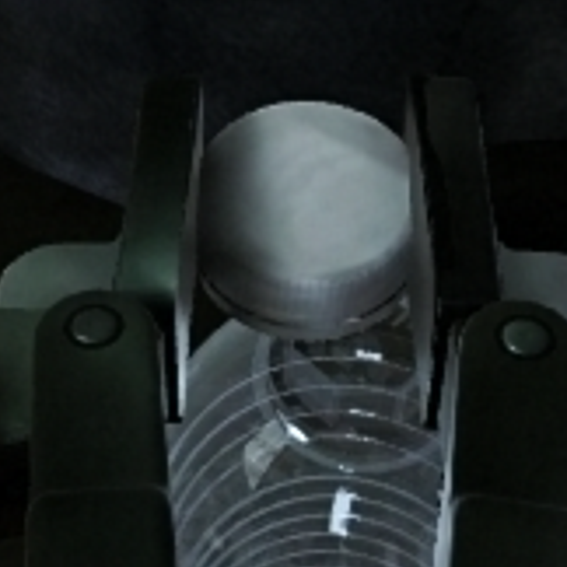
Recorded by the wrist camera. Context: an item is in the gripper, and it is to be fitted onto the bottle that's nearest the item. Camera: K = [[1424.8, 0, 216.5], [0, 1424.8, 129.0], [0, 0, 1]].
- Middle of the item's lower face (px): [305, 243]

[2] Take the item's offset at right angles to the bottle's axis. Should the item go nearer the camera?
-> Yes

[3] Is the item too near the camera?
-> No

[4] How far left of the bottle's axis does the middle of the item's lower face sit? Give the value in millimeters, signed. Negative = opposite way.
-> 8.2

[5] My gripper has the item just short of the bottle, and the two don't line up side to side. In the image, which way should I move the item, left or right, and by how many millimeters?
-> Right, 8.2 mm
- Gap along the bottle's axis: 12.7 mm

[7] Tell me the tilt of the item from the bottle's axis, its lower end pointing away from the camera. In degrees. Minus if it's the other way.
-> 0
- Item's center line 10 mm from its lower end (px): [307, 194]
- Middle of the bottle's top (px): [366, 322]
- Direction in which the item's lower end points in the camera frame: [0.03, 0.64, 0.76]
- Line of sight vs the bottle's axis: 33°
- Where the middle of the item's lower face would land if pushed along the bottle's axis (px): [304, 300]
